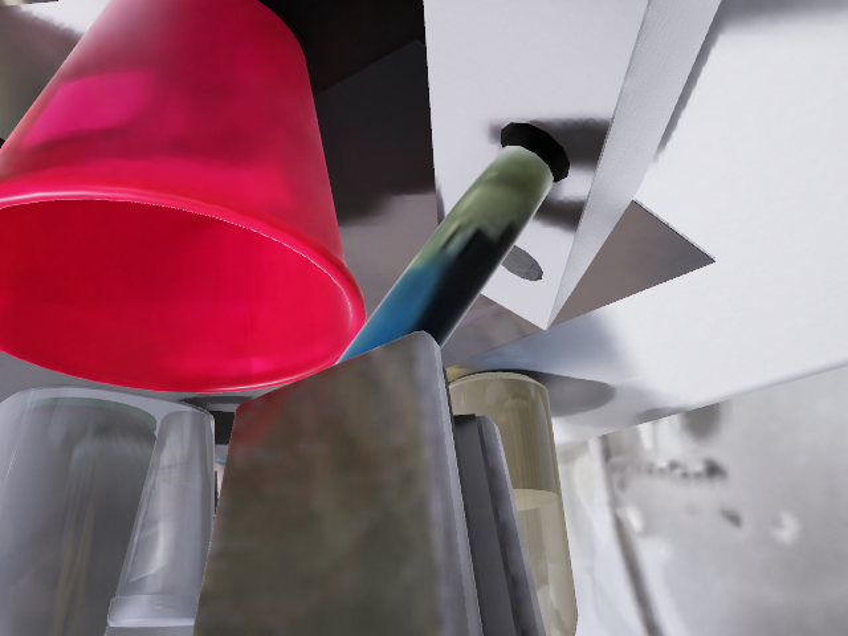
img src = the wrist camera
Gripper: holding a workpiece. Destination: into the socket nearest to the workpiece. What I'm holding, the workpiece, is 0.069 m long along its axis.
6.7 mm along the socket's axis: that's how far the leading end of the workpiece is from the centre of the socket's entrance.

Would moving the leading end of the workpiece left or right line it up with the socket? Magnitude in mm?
Left, 0.4 mm

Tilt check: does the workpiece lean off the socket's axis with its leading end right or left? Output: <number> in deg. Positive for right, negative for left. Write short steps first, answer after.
Leading end at (525,168)
30 mm back along its center line: (414,319)
If it were straight, that would be at (414,320)
The difference has a component of 0.0 px right
At about 7.22 px/mm, that's 0.0 / 7.22 = 0.0 mm
Its tail end leans asin(0.0 / 30) = 0° that way
So: 0

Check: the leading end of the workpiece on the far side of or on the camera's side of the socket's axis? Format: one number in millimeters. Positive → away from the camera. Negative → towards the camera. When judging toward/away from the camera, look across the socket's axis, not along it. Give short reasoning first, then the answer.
Leading end at (525,168), socket at (534,153)
Gap along the axis ≈ 6.7 mm
Pushed straight in, it lands at (548,138)
Its miss has a component of 19.9 px towards the camera
Scale that way ≈ 3.81 px/mm
Offset = 19.9 / 3.81 = 5.2 mm
So: -5.2

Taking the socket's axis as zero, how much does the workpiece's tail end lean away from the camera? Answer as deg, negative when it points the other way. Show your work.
Leading end at (525,168)
30 mm back along its center line: (414,319)
If it were straight, that would be at (414,320)
The difference has a component of 0.6 px towards the camera
At about 2.1 px/mm, that's 0.6 / 2.1 = 0.3 mm
Its tail end leans asin(0.3 / 30) = 1° that way, so its leading end points away from the camera
So: -1
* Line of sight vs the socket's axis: 55°
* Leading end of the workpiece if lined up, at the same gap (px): (513,182)
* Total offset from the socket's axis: 5.2 mm
